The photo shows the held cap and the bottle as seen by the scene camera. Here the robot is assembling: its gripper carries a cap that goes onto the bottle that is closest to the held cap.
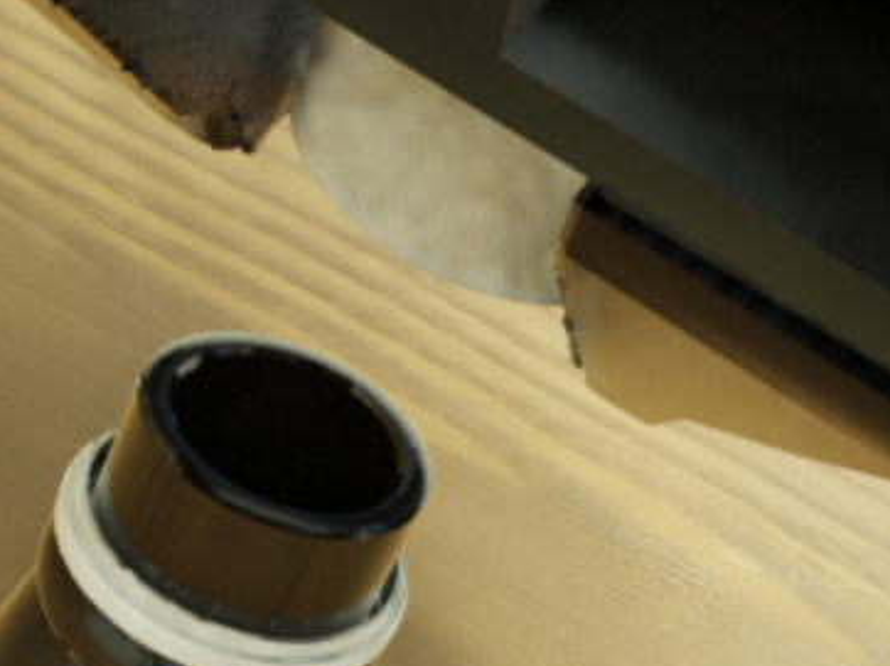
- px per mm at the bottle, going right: 12.9
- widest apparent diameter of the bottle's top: 314 px
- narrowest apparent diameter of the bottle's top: 182 px
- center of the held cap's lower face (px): (487, 164)
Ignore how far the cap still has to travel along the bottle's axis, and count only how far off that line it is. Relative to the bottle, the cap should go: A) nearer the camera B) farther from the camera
B
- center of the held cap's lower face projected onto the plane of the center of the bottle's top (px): (343, 465)
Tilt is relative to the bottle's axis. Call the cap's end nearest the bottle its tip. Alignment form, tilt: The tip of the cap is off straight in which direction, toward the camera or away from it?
The tip is off straight by 7° away from the camera.
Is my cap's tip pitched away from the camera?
Yes.
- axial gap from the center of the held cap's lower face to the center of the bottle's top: 29.6 mm
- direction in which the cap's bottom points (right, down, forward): [-0.38, 0.68, 0.62]
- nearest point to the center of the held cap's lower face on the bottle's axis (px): (428, 124)
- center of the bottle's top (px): (289, 427)
